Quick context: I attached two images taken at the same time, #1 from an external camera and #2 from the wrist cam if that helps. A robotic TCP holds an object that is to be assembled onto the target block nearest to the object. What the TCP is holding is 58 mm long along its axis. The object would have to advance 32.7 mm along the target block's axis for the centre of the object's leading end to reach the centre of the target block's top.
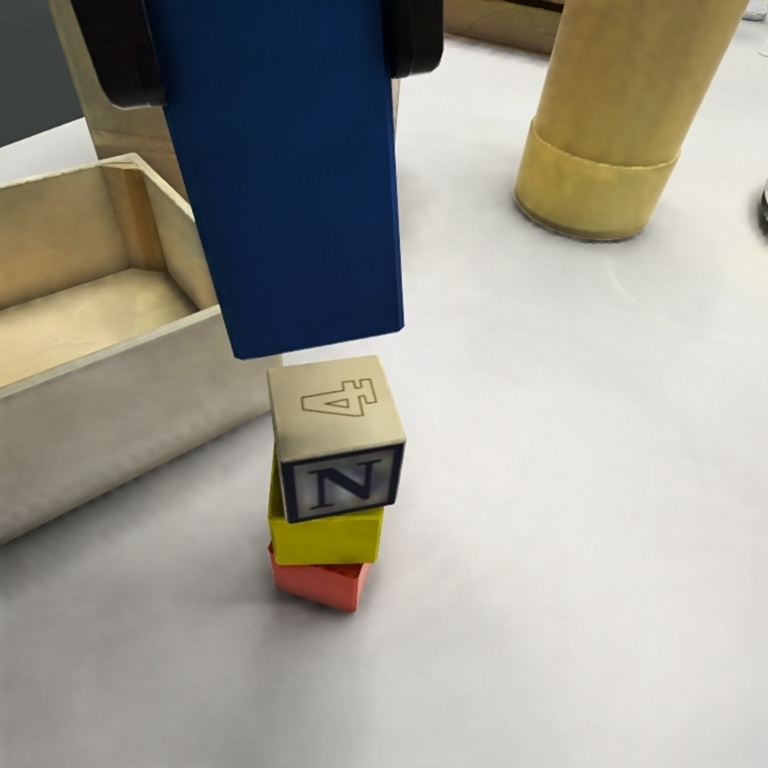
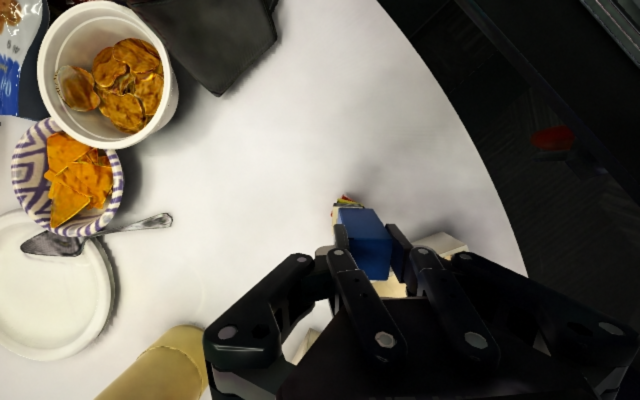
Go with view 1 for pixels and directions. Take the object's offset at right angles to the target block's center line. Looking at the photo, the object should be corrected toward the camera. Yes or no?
No
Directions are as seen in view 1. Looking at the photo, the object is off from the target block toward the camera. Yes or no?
Yes
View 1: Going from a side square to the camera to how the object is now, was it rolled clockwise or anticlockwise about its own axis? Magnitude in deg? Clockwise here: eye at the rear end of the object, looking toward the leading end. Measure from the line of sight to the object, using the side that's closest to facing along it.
Anticlockwise, 2°
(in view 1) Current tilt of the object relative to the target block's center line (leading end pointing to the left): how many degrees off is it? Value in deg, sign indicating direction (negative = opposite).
-7
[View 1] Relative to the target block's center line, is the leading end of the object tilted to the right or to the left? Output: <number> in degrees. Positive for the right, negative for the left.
7
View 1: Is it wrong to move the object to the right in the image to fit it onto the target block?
No
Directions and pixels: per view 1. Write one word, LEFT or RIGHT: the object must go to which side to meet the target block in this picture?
RIGHT
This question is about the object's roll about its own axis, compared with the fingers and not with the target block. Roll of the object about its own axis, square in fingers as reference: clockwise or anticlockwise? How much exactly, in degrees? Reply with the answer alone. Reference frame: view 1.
Clockwise, 3°
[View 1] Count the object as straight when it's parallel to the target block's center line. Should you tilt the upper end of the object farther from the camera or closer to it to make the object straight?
closer
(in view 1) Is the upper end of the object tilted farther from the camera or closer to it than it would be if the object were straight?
farther
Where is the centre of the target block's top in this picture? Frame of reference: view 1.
[333, 401]
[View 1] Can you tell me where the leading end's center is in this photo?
[313, 308]
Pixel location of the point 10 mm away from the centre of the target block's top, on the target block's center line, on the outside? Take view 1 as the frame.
[333, 372]
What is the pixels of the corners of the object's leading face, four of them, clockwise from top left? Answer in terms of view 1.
[234, 287], [372, 264], [408, 333], [235, 364]
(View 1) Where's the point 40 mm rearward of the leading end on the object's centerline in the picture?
[272, 65]
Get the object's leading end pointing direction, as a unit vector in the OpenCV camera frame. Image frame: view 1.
[0.07, 0.79, 0.61]
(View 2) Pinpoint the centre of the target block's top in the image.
[347, 221]
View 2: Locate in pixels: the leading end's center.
[354, 224]
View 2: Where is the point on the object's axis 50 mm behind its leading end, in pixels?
[365, 253]
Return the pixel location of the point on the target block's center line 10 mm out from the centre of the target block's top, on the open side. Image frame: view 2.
[347, 223]
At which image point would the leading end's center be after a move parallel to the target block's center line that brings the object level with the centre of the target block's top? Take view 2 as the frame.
[352, 217]
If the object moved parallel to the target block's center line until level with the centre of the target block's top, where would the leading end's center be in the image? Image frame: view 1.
[317, 417]
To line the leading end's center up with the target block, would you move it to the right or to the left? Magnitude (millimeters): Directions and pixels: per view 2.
Left, 4.7 mm
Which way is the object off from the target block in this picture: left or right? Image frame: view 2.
right
